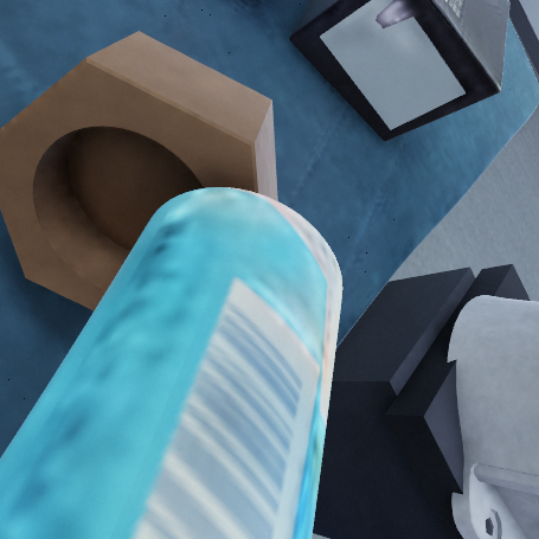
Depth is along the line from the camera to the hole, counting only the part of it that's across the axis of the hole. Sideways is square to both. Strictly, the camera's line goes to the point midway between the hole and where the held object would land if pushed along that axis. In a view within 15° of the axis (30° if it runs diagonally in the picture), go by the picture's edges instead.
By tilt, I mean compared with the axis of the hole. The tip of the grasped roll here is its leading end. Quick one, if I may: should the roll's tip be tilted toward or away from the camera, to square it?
Away
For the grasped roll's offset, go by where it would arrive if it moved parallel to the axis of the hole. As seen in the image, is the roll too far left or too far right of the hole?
Too far right
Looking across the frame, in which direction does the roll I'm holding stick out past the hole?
To the right.
